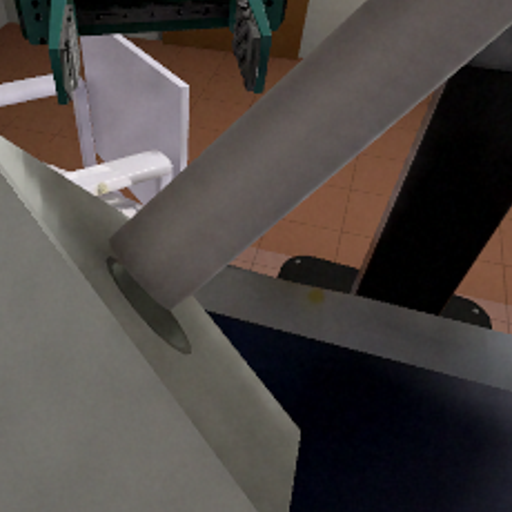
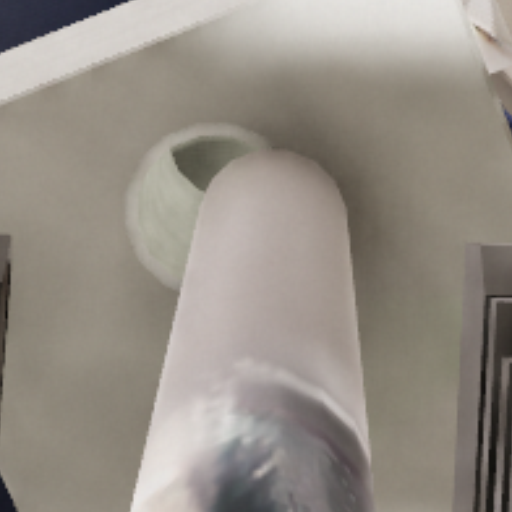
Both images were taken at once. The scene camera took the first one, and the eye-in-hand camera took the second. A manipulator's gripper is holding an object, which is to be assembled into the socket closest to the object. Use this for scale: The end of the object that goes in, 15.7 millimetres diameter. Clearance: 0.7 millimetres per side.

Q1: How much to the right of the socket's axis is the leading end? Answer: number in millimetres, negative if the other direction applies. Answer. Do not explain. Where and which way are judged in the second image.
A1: 6.3

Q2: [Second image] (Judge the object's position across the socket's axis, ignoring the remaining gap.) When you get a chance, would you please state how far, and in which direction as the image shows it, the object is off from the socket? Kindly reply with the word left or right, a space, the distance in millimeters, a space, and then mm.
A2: right 6.3 mm

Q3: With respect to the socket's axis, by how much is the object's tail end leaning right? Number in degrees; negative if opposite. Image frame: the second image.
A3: 0.6
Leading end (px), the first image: (141, 273)
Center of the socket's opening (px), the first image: (150, 304)
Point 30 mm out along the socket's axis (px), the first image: (305, 171)
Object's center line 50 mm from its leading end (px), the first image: (401, 44)
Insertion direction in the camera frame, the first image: [-0.74, 0.63, 0.23]
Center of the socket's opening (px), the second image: (215, 212)
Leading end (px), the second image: (272, 220)
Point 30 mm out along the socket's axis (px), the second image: (195, 299)
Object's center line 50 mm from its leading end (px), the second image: (261, 396)
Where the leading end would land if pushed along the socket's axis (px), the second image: (273, 217)
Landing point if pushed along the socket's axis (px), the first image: (135, 279)

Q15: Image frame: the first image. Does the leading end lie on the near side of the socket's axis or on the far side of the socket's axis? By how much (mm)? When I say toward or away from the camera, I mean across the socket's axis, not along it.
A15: Far side, 4.3 mm
